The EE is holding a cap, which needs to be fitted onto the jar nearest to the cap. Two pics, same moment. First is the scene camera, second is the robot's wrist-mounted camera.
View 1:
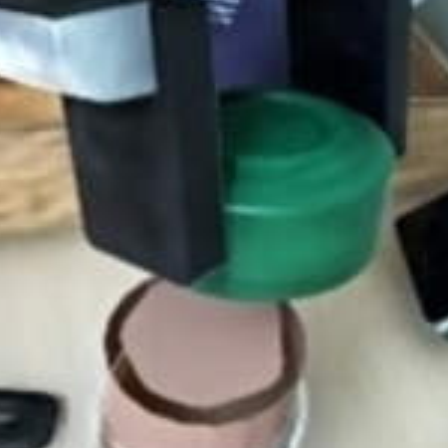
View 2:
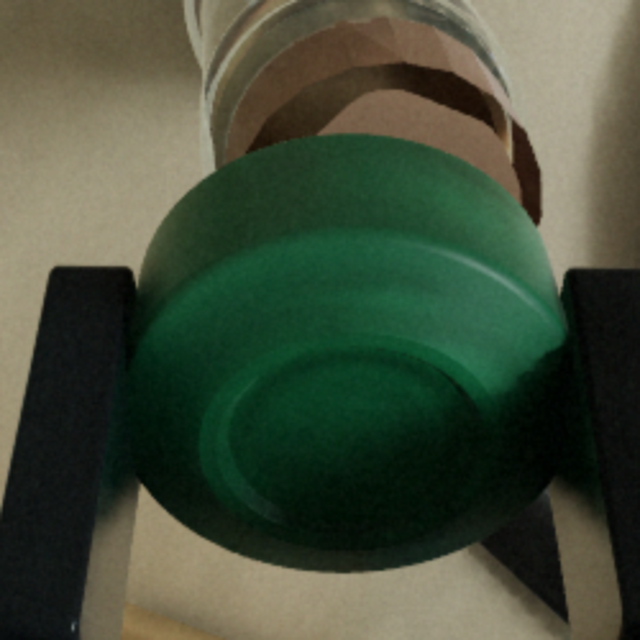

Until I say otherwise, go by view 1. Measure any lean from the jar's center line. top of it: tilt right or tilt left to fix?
right
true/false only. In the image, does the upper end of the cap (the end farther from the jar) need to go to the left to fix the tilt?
false
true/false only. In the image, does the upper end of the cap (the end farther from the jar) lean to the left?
true
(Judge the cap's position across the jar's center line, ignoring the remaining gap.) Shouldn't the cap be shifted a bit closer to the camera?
Yes
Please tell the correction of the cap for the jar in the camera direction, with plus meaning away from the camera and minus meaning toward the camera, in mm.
-4.7 mm
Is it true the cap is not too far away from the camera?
No
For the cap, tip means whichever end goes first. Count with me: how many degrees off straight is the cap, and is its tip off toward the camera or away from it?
10 degrees, toward the camera.
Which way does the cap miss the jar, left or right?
right
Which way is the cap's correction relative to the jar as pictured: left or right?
Left
